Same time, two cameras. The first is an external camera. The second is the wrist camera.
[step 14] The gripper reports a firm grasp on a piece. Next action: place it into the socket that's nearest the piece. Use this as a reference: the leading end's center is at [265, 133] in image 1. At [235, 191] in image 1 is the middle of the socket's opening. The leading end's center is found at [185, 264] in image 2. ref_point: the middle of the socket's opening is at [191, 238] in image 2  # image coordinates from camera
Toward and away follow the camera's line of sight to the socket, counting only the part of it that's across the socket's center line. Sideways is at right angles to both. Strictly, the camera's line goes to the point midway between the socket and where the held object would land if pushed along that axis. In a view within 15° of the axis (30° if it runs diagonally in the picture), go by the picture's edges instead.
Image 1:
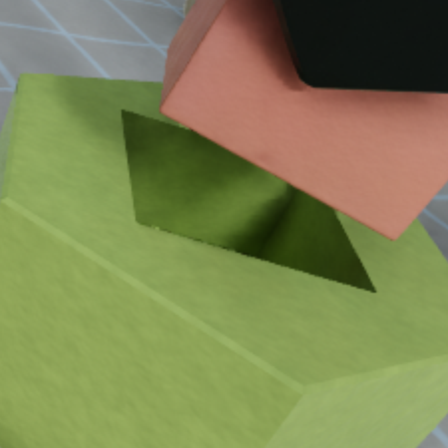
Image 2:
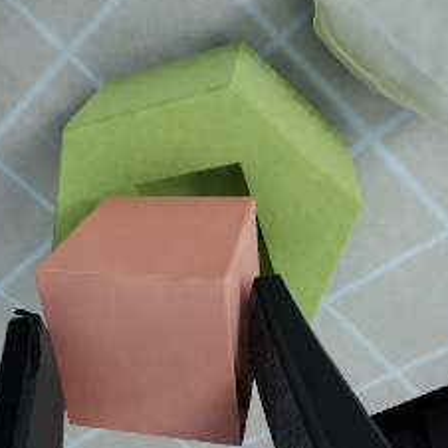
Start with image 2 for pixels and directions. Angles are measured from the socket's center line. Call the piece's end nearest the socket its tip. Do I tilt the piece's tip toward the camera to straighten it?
Yes.
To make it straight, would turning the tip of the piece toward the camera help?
Yes
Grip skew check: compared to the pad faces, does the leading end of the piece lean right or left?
right
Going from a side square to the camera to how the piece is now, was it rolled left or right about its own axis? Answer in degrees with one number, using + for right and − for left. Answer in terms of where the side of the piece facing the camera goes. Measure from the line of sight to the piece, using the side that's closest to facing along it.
-29.0
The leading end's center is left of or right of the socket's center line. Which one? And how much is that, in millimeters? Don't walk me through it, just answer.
right, 0.3 mm
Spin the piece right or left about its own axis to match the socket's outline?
left
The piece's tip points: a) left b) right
b
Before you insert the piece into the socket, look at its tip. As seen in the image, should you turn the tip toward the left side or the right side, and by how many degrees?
The left side, 6.4 degrees
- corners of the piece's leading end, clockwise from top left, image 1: [165, 49], [348, 148], [396, 244], [155, 114]
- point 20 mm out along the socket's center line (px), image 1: [298, 76]
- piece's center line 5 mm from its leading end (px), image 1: [285, 105]
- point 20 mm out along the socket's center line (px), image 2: [177, 289]
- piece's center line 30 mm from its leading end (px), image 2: [146, 344]
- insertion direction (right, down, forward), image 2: [0.20, -0.46, 0.86]
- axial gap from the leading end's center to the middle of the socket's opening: 10.5 mm
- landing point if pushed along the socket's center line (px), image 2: [192, 238]
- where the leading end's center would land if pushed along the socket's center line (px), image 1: [234, 191]
